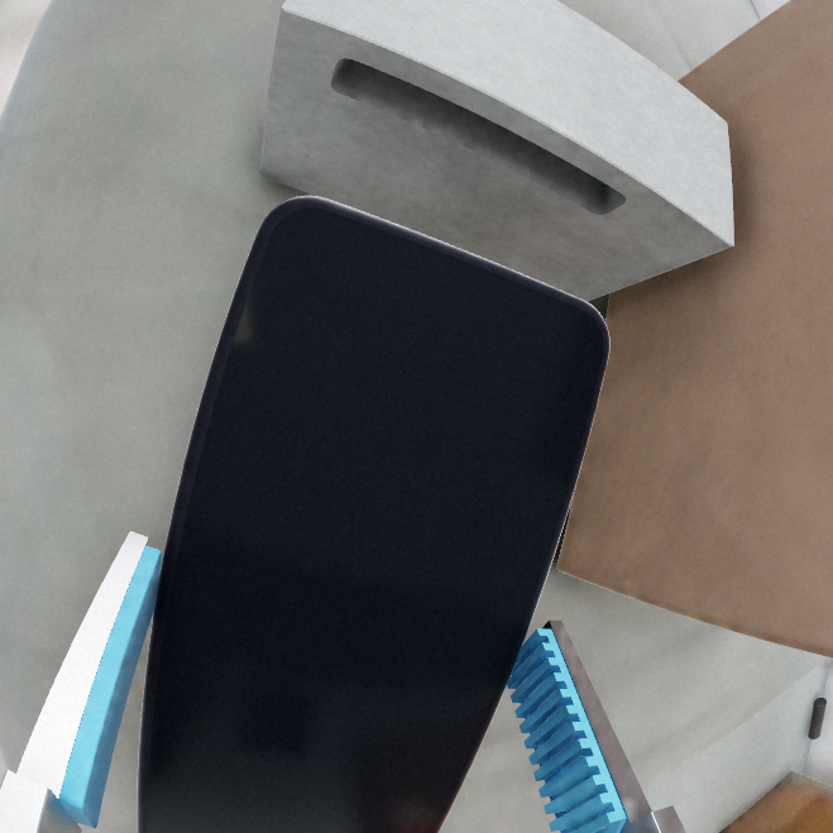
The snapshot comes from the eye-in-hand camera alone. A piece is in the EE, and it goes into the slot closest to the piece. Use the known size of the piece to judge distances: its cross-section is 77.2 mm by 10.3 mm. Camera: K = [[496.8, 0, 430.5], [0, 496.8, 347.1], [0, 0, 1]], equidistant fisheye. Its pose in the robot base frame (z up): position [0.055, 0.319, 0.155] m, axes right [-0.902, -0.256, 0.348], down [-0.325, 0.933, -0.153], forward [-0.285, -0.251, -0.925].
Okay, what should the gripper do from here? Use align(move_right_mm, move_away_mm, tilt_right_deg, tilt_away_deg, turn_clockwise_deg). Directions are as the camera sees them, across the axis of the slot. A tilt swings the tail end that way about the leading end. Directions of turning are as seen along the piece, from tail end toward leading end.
align(-0.7, 4.6, 1, -7, 2)
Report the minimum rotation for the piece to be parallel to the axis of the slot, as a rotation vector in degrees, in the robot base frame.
[7, 0, -1]
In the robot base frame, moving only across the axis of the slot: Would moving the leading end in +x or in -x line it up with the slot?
-x
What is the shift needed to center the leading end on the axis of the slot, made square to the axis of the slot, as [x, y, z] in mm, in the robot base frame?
[-0.7, 0.0, -4.6]
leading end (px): (459, 253)
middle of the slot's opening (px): (487, 139)
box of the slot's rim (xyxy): [328, 54, 631, 217]
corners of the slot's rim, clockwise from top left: (339, 54), (631, 199), (600, 217), (328, 88)
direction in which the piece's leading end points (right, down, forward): [0.28, -0.95, 0.14]
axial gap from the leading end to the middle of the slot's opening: 34.6 mm
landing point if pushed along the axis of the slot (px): (493, 128)
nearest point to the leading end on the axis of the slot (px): (453, 261)
